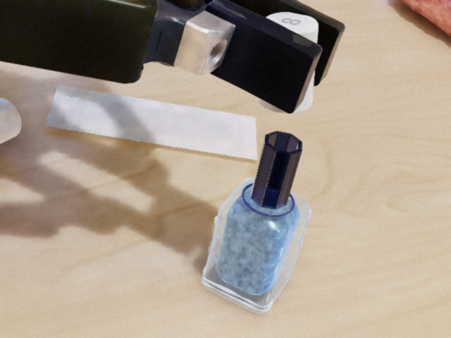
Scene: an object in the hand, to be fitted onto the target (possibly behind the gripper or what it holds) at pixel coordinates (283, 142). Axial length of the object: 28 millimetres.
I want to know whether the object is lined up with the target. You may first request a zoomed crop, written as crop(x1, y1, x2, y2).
crop(170, 0, 370, 200)
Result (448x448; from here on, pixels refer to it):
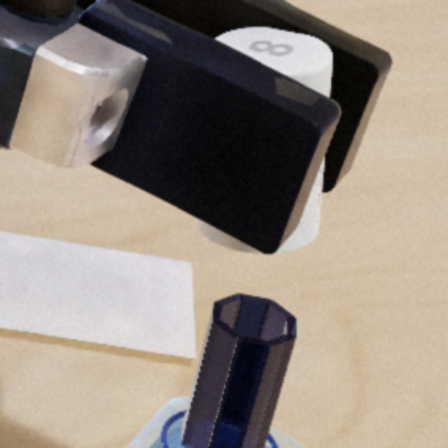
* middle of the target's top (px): x=255, y=319
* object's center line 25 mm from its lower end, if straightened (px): x=297, y=74
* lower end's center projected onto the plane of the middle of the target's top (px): x=234, y=312
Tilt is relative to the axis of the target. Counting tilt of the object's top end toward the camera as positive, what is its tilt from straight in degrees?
-3°
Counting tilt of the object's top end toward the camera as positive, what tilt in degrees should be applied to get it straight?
3°
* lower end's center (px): x=257, y=226
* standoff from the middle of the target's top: 15.3 mm
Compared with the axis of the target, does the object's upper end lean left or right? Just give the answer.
left
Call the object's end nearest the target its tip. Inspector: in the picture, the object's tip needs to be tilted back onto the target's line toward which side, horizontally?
Left
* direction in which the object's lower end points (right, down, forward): [-0.04, 0.85, 0.52]
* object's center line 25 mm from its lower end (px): x=270, y=65
